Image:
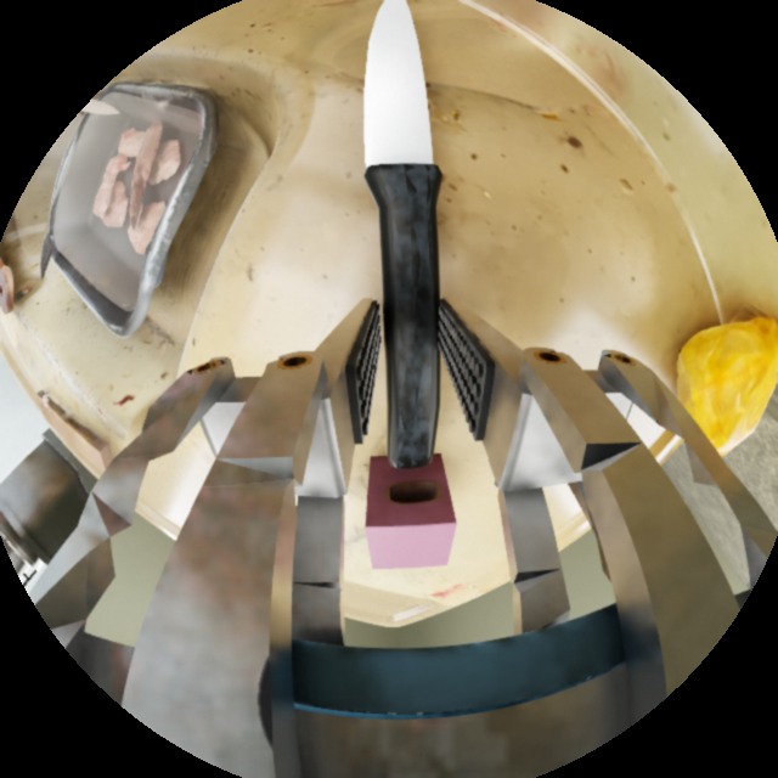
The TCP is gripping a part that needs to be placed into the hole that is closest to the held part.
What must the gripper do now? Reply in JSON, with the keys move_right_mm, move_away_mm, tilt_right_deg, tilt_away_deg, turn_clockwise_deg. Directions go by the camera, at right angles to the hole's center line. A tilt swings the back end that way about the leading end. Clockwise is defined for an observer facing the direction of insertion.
{"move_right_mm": 2.3, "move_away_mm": -12.0, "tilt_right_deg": 0, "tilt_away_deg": 2, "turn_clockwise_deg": 0}
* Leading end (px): (409,464)
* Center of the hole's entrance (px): (413,492)
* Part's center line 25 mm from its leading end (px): (410,428)
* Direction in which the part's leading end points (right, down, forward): [0.04, 0.88, 0.47]
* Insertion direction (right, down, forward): [0.04, 0.89, 0.45]
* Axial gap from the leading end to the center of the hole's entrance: 10.3 mm
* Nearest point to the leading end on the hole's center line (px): (413,479)
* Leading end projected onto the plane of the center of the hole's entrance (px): (409,477)
